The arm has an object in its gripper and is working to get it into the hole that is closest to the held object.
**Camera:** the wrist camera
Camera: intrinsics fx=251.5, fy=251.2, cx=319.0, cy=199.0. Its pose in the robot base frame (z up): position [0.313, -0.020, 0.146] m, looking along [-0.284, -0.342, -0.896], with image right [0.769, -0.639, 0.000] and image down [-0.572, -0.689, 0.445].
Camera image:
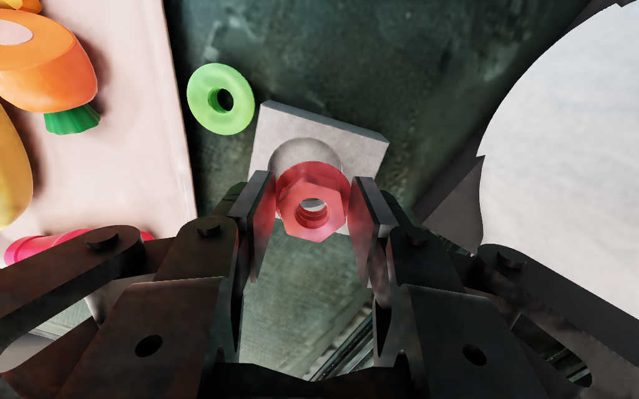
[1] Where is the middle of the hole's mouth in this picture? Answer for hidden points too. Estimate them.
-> (305,174)

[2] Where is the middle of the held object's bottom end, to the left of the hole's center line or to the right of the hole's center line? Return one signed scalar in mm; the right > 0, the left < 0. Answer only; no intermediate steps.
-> 5

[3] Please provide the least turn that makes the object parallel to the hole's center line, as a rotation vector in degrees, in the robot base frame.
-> [0, -1, 0]

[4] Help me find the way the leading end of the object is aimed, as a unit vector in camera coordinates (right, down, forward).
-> [-0.01, -0.43, 0.90]

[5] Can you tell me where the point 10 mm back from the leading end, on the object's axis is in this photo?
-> (312,210)

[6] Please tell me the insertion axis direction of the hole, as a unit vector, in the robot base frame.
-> [0.00, 0.00, -1.00]

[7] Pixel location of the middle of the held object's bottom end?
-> (312,198)

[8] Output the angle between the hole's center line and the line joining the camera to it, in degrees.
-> 21

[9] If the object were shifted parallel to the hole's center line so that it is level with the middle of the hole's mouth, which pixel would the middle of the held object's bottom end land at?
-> (314,175)
